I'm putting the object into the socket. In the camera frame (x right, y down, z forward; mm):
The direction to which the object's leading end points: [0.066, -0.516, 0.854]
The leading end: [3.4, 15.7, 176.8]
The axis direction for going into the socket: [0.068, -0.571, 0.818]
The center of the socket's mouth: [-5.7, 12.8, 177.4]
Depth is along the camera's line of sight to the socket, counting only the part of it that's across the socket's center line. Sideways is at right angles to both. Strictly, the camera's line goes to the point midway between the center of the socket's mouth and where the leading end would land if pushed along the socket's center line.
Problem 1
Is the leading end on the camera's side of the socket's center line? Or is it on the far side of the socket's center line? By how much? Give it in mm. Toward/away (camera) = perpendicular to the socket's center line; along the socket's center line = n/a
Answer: 1.1 mm to the far side

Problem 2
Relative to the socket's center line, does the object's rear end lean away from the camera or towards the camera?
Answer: Towards

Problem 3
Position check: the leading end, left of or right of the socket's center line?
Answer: Right
